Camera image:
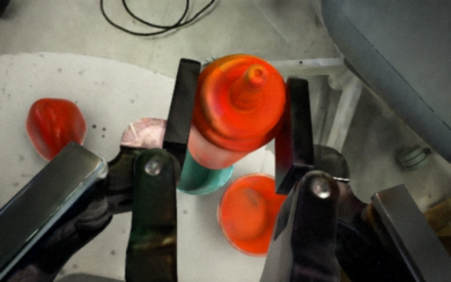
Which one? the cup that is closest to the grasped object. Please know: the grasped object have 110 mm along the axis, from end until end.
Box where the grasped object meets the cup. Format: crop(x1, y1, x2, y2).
crop(120, 0, 400, 280)
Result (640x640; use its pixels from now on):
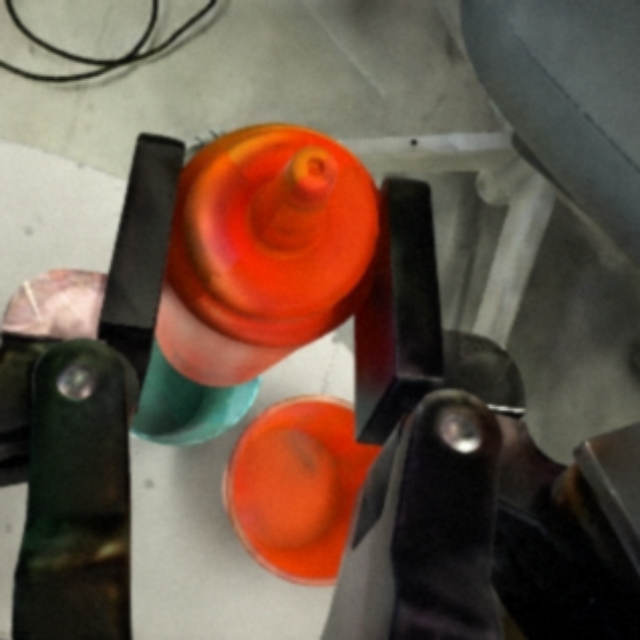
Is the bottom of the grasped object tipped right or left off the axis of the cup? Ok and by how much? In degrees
right, 4.5°
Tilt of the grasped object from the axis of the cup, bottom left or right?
right
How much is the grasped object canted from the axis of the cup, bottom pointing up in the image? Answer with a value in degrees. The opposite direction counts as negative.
7.0
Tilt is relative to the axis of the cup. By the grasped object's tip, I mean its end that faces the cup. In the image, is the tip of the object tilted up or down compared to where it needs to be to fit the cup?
up
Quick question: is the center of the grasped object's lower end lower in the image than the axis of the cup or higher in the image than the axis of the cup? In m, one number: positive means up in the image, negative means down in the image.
0.0068
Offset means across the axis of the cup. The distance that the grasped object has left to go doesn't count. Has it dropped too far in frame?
No
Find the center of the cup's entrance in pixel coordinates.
(177, 359)
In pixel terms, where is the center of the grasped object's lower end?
(221, 319)
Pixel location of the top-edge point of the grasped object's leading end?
(222, 252)
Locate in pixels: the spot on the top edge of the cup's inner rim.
(179, 277)
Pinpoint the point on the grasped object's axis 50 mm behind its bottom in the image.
(249, 298)
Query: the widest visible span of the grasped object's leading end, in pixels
134 px
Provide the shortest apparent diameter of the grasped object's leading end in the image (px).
133 px
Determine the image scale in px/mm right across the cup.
3.6
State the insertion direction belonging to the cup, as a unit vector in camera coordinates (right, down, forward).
[-0.21, 0.20, 0.96]
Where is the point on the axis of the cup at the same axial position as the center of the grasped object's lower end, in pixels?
(190, 345)
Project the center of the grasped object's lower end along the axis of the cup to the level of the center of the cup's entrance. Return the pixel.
(206, 335)
